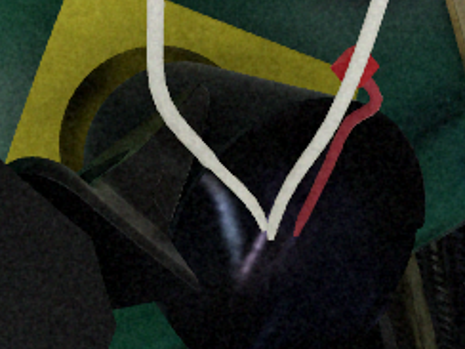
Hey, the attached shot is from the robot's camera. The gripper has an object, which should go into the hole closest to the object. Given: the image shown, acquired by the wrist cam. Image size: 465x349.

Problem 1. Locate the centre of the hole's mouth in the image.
[160, 145]
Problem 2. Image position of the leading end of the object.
[176, 156]
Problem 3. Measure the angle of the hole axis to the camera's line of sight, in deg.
13
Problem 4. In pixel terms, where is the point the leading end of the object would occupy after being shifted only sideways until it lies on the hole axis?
[164, 148]
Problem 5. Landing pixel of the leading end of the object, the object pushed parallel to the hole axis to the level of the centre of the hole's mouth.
[172, 152]
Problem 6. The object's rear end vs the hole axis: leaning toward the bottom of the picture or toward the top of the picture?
Down
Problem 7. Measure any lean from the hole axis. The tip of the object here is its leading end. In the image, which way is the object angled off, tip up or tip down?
Tip up
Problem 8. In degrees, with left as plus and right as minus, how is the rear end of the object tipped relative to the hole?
-7°
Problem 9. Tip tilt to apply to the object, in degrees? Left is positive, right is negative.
-7°
